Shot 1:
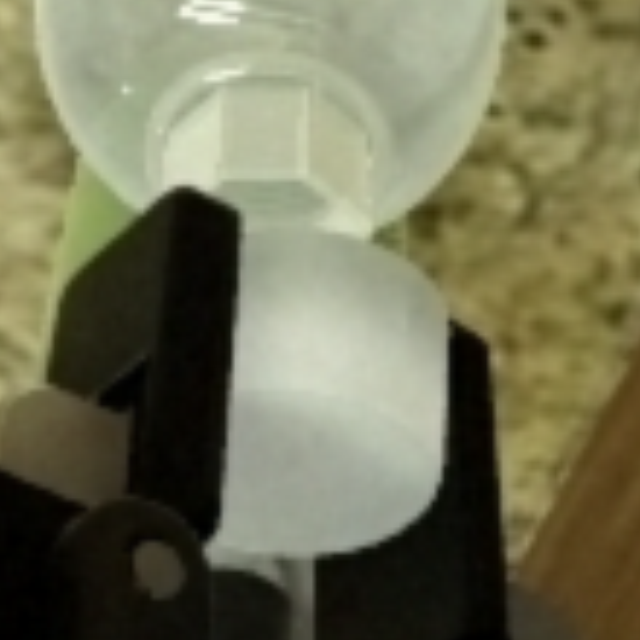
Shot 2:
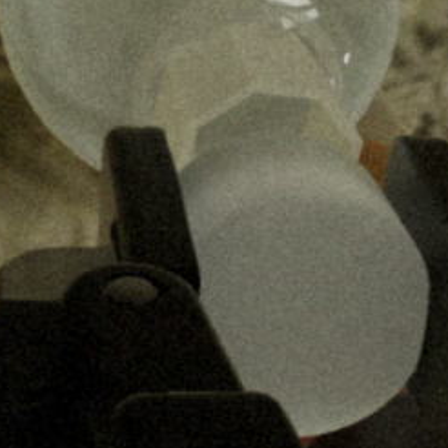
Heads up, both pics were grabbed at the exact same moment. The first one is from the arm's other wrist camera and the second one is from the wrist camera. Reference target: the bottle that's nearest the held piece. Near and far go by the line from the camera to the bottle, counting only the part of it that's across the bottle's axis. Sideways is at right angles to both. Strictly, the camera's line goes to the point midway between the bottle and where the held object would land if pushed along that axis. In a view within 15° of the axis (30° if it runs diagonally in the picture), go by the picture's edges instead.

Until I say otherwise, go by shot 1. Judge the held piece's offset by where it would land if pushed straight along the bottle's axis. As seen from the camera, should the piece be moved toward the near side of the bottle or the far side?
far
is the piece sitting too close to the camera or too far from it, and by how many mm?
too close to the camera, 1.7 mm
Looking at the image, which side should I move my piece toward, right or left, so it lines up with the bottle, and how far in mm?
Left, 4.1 mm
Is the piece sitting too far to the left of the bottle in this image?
No
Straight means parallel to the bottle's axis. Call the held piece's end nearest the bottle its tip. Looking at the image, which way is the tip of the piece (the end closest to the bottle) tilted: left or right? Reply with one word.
right
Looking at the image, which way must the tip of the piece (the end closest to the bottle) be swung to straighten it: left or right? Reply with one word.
left
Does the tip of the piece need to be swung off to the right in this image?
No.
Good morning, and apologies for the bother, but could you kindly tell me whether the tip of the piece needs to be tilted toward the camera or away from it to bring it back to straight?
Away
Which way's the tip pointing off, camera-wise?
Toward the camera.
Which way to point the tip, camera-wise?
Away from the camera.
